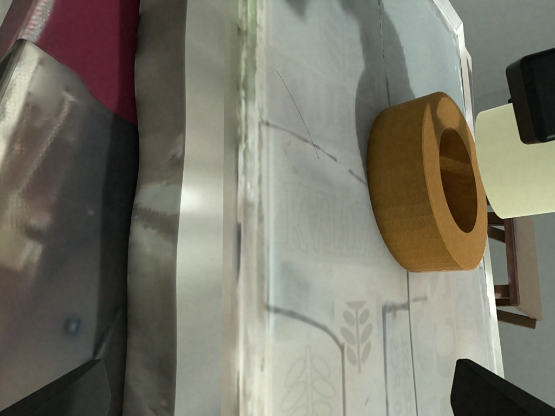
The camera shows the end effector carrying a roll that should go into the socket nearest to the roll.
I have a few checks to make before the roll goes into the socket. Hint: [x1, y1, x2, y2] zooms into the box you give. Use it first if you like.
[325, 30, 555, 260]
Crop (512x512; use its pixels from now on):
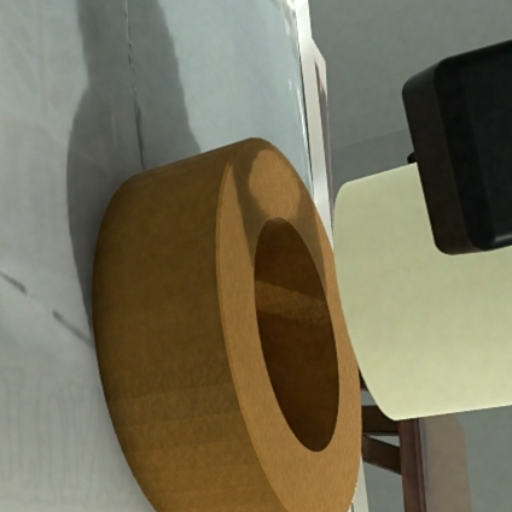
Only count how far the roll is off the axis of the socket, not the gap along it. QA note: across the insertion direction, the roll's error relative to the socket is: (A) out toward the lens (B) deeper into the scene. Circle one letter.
B
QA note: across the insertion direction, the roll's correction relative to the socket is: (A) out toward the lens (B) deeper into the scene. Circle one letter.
A
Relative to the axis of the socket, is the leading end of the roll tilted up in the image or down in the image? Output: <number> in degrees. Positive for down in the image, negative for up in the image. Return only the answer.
1
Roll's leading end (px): [373, 300]
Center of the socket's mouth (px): [300, 333]
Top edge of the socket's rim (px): [277, 216]
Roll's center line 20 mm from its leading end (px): [437, 287]
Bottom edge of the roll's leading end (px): [398, 419]
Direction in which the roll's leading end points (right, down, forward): [-0.75, 0.16, 0.64]
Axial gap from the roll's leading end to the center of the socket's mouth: 24.8 mm
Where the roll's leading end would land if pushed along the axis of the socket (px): [301, 314]
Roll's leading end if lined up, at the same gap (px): [373, 320]
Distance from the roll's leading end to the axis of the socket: 8.7 mm
